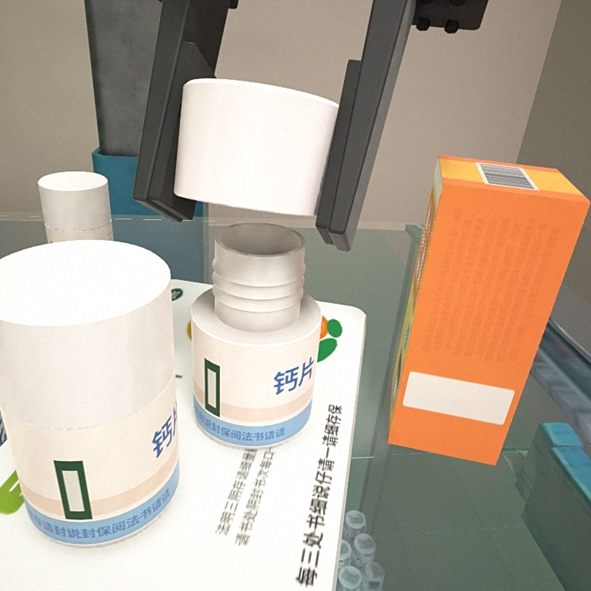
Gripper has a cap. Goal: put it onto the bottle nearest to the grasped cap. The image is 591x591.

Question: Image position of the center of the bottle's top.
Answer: [260, 238]
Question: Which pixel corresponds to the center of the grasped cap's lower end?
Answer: [252, 204]
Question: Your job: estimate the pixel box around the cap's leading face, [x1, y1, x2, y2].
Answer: [174, 192, 328, 216]
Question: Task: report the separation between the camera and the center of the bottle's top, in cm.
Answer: 14.7 cm
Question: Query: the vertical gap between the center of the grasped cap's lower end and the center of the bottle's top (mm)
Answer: 12.5 mm
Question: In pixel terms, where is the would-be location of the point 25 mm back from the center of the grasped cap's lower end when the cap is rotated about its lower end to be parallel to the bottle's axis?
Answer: [256, 103]
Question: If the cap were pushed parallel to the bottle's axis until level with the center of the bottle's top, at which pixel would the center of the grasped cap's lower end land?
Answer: [250, 248]
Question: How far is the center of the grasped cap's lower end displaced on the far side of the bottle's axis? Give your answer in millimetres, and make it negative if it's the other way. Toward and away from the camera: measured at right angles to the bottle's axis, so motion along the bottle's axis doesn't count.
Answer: -7.7
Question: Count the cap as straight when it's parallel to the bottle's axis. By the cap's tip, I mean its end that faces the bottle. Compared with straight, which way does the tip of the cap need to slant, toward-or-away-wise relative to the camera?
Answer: Away from the camera
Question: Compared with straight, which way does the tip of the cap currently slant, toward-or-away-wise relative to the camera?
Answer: Toward the camera
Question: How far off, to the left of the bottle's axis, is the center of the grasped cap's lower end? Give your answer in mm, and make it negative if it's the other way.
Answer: 2.6
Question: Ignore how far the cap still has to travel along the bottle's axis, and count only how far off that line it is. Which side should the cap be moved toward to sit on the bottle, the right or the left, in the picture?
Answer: right
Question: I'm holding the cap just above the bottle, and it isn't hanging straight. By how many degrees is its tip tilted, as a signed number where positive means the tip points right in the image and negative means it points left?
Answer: -5°
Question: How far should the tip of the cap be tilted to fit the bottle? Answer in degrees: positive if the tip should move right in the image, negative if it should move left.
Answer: +5°
